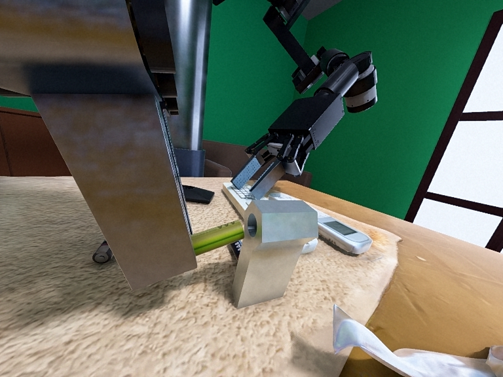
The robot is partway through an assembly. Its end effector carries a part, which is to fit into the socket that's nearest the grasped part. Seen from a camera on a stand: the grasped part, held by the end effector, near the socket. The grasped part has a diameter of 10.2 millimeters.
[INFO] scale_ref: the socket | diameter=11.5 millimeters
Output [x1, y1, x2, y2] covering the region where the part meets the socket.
[180, 180, 280, 280]
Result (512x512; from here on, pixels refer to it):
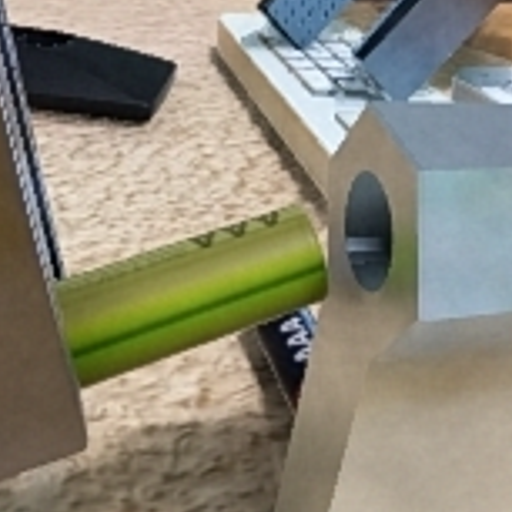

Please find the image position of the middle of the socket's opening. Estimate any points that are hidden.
(367, 230)

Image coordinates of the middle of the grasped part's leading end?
(314, 249)

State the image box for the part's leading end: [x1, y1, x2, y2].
[297, 202, 332, 298]

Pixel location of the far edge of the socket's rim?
(344, 232)

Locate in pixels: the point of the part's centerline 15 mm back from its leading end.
(171, 299)

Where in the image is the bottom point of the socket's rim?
(370, 292)

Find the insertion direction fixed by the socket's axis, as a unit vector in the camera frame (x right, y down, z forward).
[0.92, 0.04, 0.40]

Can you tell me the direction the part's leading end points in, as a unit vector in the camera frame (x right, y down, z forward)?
[0.91, -0.24, 0.33]

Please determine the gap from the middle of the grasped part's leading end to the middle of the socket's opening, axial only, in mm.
2.5

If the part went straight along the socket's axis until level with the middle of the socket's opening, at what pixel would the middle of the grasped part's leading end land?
(336, 248)

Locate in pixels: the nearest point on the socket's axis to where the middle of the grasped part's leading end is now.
(343, 232)

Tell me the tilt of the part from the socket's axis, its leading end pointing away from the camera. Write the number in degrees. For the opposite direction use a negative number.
-8

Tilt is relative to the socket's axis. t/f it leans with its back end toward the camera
false

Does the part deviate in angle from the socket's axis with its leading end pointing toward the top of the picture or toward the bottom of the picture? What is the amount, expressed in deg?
15 deg up

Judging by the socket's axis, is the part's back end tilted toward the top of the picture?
No

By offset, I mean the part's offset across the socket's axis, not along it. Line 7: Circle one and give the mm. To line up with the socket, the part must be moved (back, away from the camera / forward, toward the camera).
Forward, toward the camera, 8.3 mm

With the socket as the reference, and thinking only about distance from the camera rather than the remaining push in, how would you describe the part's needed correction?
Closer to the camera

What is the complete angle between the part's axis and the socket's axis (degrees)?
17
